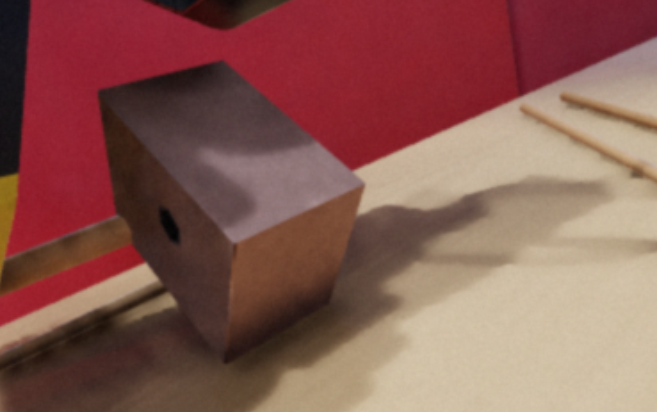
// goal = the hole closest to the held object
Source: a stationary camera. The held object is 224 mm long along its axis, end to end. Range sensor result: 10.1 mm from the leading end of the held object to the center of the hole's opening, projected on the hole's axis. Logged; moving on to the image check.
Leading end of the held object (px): [125, 228]
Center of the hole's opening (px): [169, 226]
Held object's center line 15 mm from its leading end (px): [63, 253]
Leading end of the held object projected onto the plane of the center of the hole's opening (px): [162, 214]
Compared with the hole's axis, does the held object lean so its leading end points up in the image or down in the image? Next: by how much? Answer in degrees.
0 deg
